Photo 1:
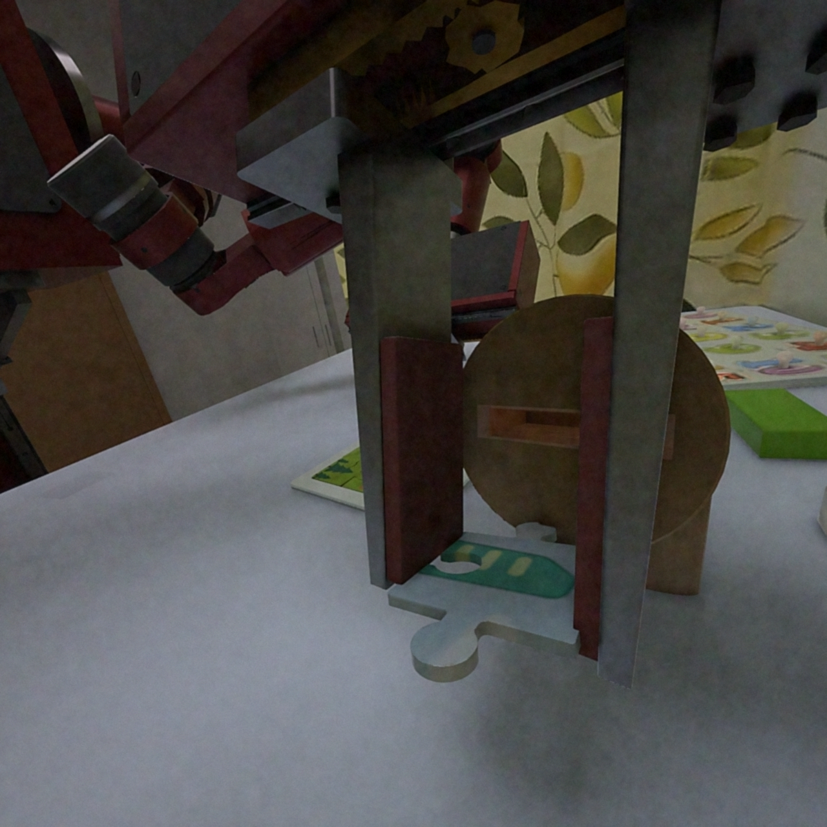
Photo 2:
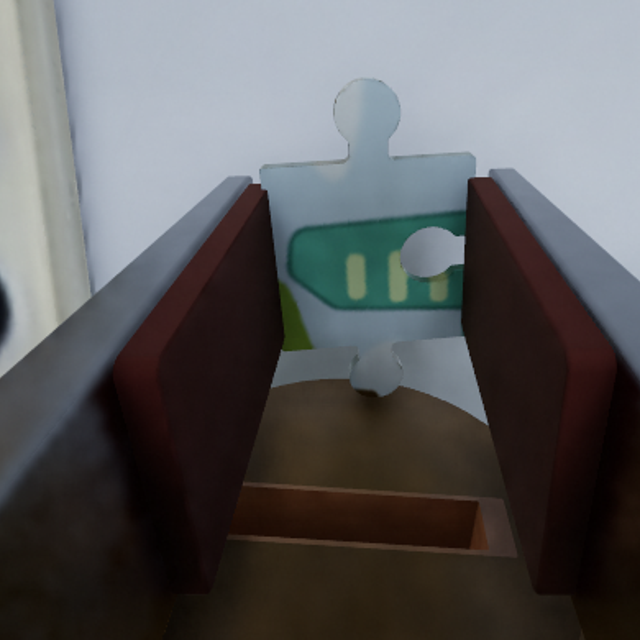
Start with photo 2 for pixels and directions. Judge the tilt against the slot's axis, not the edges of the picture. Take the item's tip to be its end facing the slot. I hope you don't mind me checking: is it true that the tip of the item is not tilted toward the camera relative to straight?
Yes
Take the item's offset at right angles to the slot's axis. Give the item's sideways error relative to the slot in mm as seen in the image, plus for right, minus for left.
+3.0 mm
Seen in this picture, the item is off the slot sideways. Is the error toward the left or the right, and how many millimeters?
Toward the right, 3.0 mm
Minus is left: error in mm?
3.0 mm
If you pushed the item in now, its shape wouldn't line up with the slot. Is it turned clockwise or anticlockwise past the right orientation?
It's turned anticlockwise past it.
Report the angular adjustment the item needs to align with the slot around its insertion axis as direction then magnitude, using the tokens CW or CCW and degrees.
CW 7
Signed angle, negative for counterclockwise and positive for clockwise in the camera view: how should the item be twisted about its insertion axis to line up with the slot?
7°
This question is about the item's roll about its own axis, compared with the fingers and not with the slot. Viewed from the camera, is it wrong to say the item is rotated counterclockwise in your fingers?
No
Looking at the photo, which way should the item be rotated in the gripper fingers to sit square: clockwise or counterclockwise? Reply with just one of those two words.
clockwise
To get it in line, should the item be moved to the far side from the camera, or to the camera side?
To the camera side, 23.1 mm.
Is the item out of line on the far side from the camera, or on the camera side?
On the far side from the camera, 23.1 mm.
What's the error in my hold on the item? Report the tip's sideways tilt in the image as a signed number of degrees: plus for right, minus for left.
5°
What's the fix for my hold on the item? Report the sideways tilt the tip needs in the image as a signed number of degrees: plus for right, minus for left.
-5°
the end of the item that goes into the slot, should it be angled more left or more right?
left
